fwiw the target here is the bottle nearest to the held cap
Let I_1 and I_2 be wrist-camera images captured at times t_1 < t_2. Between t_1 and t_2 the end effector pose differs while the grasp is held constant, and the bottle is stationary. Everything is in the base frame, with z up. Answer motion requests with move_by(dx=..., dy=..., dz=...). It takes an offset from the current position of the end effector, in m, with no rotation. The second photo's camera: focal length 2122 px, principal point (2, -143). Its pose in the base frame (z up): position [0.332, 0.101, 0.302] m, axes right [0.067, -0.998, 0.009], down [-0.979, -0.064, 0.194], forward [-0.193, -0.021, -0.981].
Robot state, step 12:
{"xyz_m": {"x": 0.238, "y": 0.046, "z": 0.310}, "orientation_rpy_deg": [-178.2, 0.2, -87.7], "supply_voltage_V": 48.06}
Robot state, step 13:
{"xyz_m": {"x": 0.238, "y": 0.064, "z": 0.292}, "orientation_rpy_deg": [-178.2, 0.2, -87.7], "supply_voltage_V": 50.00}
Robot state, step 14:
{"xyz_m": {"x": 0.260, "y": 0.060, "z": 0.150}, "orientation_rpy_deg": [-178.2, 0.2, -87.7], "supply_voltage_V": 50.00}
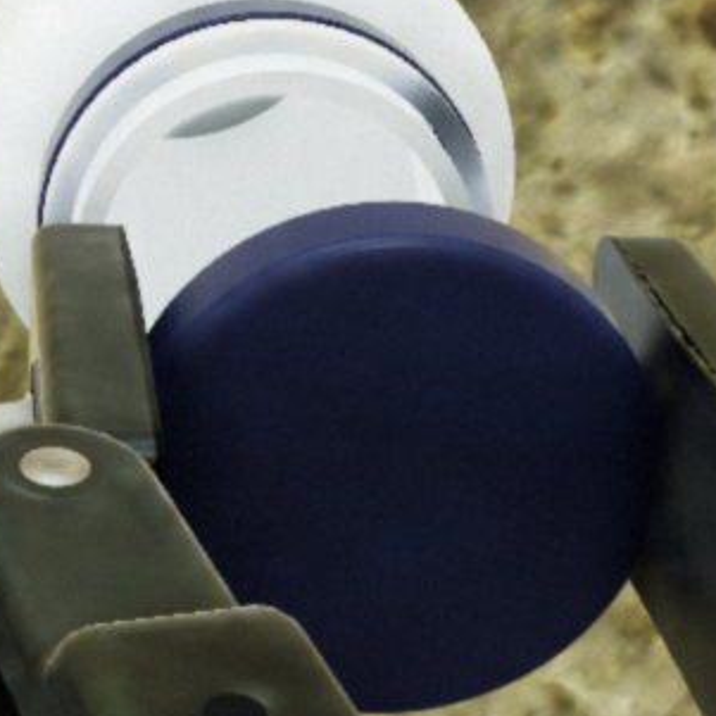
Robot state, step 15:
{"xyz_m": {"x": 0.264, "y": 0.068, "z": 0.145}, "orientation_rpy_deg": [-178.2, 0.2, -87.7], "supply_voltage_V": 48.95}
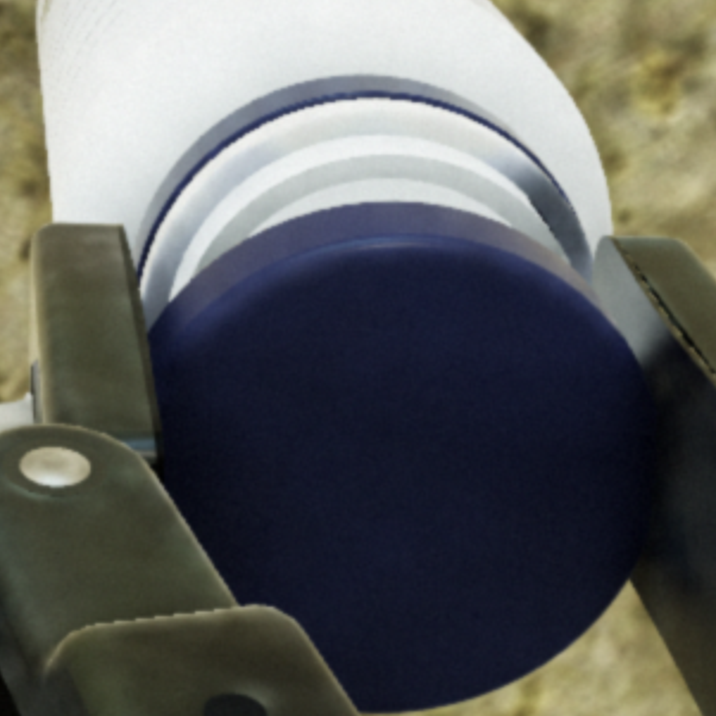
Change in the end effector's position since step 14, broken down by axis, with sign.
{"x": 0.004, "y": 0.008, "z": -0.005}
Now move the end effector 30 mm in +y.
move_by(dx=0.000, dy=0.030, dz=0.000)
